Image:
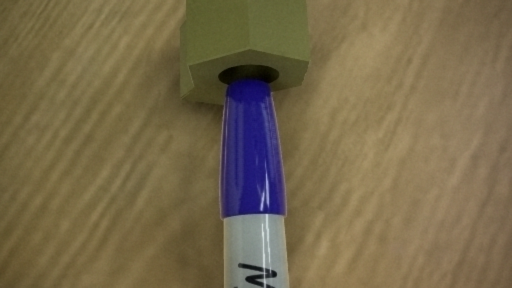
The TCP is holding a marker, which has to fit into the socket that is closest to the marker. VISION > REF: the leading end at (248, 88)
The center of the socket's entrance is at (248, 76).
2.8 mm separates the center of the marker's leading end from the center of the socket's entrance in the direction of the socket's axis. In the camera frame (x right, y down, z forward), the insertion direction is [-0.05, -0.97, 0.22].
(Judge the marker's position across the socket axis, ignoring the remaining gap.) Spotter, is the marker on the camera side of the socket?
No
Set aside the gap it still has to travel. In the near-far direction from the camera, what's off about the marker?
It's too far from the camera.
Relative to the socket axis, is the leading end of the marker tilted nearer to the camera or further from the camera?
Further
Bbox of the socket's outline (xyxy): [218, 64, 279, 87]
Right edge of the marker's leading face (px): (270, 87)
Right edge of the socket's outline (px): (279, 75)
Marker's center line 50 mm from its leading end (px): (254, 236)
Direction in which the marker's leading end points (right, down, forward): [-0.04, -0.96, 0.28]
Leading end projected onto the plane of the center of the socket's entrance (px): (247, 80)
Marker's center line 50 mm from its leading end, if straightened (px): (255, 236)
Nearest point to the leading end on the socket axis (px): (249, 84)
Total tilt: 3 degrees
